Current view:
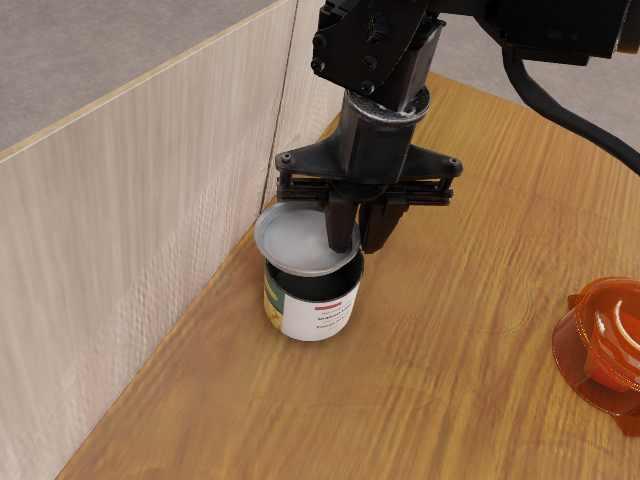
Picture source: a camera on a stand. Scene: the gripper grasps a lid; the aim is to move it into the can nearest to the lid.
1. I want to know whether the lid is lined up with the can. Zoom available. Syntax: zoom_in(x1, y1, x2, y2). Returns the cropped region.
zoom_in(200, 140, 420, 360)
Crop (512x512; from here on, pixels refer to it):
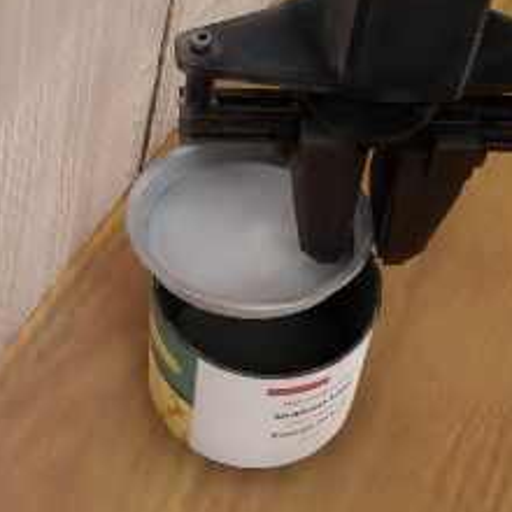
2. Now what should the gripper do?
Swing the lid's top 2° right and 8° towards the camera, pivoting on its lower end. Shift the lid 7 mm right and 3 mm towards the camera. Then slide it straight in.
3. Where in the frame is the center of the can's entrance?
(267, 278)
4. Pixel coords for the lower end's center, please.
(249, 237)
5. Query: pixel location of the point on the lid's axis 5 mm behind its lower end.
(250, 223)
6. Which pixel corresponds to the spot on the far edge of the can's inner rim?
(279, 192)
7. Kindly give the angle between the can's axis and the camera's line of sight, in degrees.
35°
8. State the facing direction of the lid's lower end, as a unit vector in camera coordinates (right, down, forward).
[-0.08, 0.71, 0.70]
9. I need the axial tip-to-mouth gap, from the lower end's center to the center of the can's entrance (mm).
14 mm
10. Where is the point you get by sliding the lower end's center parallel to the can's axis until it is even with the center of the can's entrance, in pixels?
(245, 266)
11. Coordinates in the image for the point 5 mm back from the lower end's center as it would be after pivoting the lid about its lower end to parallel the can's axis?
(250, 225)
